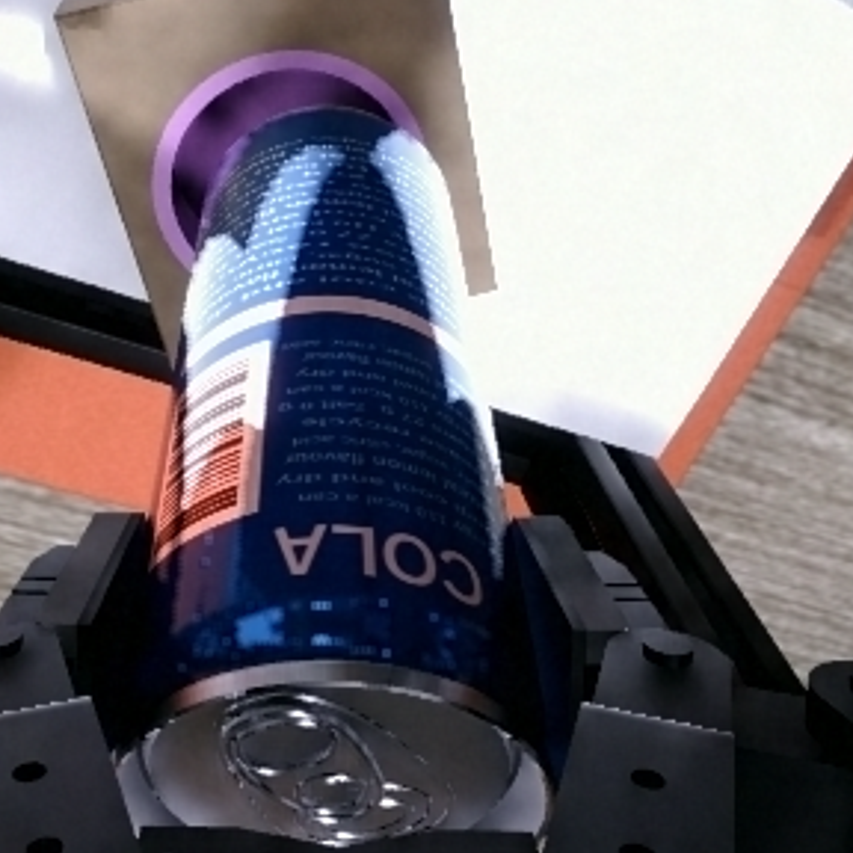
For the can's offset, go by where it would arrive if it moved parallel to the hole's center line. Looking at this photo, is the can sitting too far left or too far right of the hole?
It's sitting too far right.

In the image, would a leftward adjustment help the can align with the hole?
Yes

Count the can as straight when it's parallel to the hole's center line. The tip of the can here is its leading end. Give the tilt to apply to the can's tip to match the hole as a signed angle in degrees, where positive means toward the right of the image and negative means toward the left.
-8°

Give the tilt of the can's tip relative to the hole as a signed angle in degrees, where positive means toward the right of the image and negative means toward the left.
+8°

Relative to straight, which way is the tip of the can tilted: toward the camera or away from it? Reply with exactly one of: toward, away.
toward

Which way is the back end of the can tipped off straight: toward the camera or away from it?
The back end is tipped away from the camera.

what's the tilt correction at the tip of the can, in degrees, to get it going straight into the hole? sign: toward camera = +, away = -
-8°
